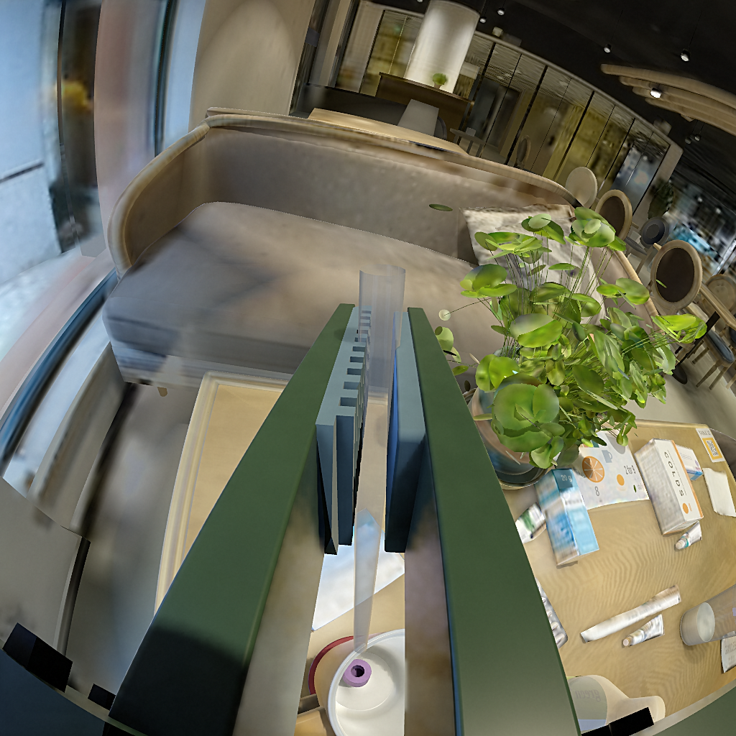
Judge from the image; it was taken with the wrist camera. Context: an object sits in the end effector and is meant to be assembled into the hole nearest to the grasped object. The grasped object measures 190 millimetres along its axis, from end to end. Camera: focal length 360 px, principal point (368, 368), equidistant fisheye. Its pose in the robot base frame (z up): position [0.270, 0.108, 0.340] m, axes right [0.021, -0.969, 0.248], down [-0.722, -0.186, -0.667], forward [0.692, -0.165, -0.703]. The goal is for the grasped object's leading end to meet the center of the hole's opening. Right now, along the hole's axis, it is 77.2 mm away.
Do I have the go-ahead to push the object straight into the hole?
No. Tilt the object's back end 4° toward the bottom of the picture, pivoting on its leading end. Shift the object 4 mm toward the bottom of the picture. Then guide it straight in.
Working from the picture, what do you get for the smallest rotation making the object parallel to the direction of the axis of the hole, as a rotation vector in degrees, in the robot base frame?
[0, -4, 1]
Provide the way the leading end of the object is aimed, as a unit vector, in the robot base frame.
[-0.27, -0.21, -0.94]
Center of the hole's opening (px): (357, 671)
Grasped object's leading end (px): (360, 647)
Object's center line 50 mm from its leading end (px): (362, 619)
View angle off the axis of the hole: 8°
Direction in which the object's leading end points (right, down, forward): [-0.03, 0.86, 0.51]
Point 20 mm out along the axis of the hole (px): (358, 667)
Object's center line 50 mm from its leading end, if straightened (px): (362, 626)
